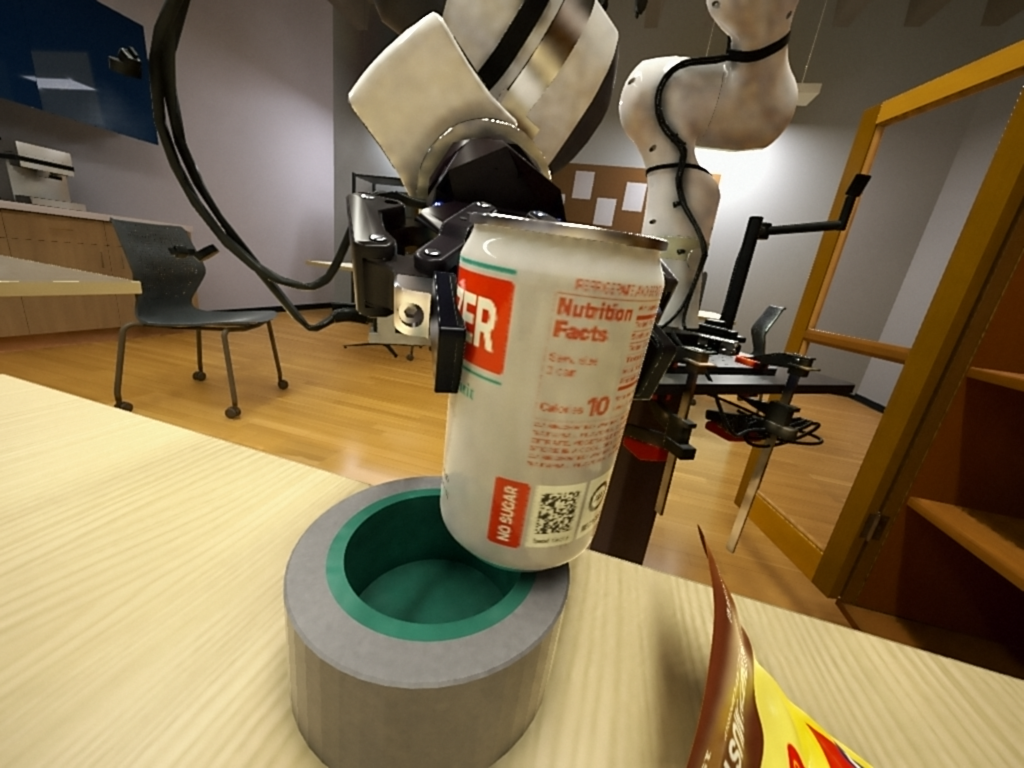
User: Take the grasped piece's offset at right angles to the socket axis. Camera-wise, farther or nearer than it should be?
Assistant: Farther
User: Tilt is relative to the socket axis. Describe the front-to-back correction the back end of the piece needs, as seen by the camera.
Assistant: Leaning away from the camera
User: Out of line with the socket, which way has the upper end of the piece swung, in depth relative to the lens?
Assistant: Toward the lens
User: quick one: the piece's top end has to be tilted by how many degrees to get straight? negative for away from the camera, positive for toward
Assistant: -5°
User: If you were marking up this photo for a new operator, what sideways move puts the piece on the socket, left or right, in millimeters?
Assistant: Left, 27 mm
